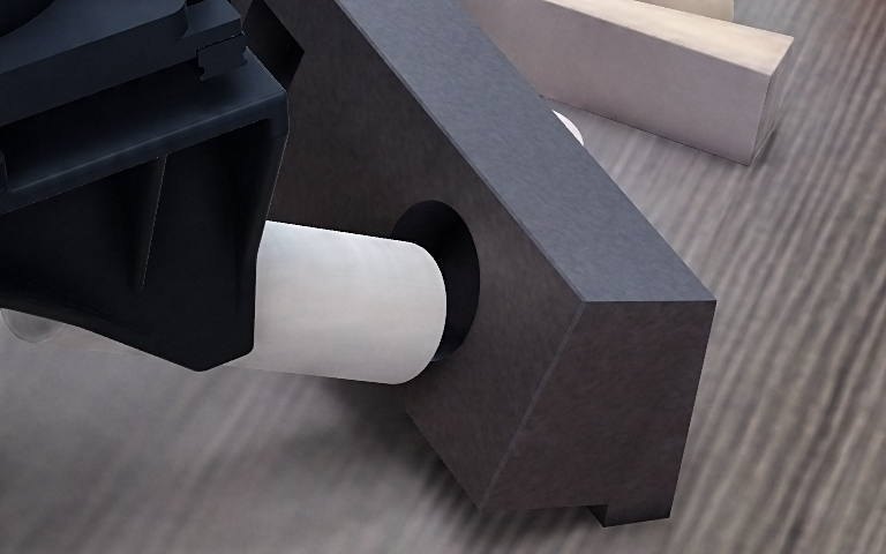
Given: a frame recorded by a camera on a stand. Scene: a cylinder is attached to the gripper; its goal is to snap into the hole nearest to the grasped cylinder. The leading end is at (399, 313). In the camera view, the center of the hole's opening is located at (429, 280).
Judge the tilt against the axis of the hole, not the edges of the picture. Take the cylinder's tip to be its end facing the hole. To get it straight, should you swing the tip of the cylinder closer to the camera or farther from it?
closer
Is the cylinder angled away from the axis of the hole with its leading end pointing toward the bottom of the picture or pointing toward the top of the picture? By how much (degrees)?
Down, 6°
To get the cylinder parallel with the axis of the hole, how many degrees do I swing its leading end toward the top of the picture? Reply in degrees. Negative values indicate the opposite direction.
+6
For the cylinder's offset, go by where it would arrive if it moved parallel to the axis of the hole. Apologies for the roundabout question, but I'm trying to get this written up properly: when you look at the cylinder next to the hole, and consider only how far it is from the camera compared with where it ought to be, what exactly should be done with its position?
Move it closer to the camera
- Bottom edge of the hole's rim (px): (430, 361)
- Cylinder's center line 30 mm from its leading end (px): (285, 298)
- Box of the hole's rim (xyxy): [382, 200, 479, 360]
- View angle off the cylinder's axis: 49°
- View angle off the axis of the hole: 52°
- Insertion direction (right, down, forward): [0.79, 0.00, 0.61]
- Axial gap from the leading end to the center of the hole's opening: 5 mm
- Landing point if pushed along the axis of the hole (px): (419, 312)
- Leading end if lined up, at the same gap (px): (409, 280)
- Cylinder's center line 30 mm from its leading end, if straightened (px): (278, 314)
